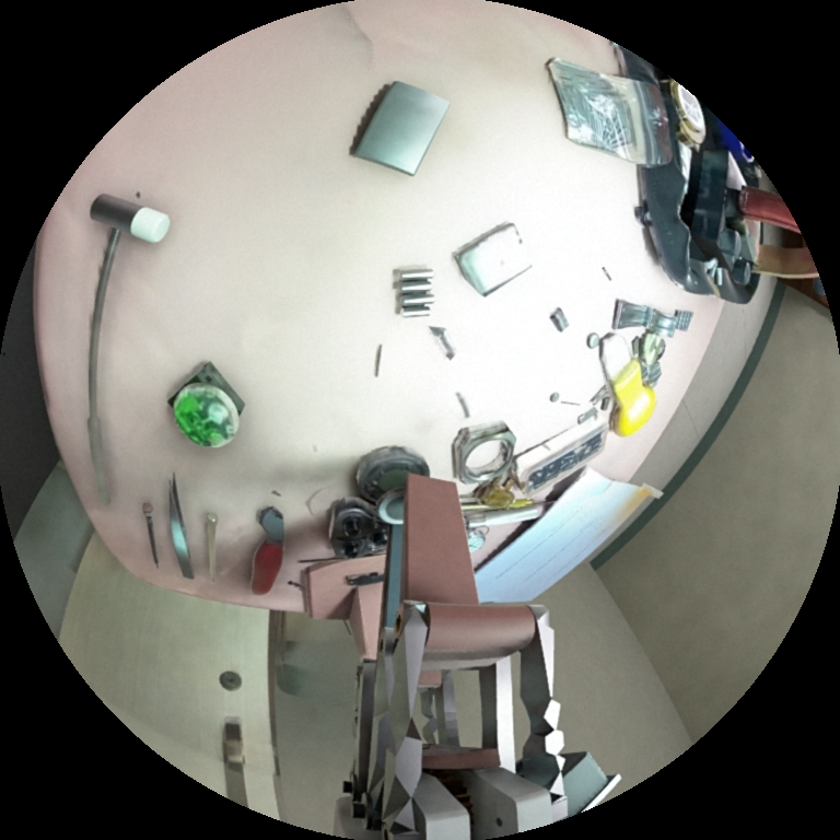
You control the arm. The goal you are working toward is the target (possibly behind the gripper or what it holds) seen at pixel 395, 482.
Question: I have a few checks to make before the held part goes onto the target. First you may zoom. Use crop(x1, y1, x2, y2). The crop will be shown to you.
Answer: crop(330, 420, 480, 570)
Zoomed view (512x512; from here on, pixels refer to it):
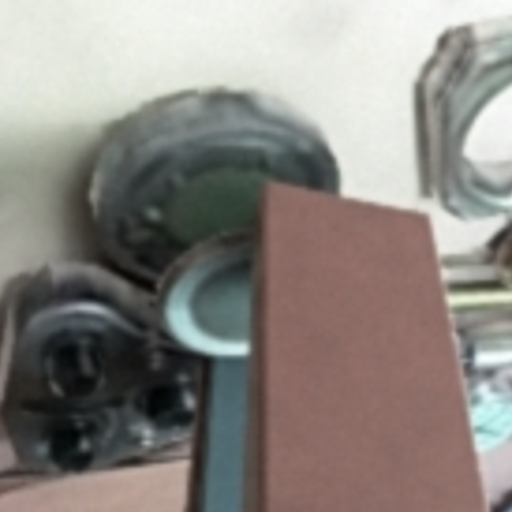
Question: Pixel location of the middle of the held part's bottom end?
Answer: (247, 286)
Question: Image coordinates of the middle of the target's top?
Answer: (223, 213)
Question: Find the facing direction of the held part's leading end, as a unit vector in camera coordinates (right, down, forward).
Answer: [-0.24, -0.55, 0.80]
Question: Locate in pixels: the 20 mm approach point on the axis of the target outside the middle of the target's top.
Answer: (259, 333)
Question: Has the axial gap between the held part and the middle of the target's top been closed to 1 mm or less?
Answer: No
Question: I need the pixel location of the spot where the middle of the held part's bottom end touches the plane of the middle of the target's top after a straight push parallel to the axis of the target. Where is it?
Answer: (231, 233)
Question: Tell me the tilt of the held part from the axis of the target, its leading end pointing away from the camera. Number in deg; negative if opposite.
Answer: +1
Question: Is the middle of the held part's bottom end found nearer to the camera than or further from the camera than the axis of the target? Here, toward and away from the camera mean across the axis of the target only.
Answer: Further
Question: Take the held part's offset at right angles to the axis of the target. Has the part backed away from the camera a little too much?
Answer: Yes
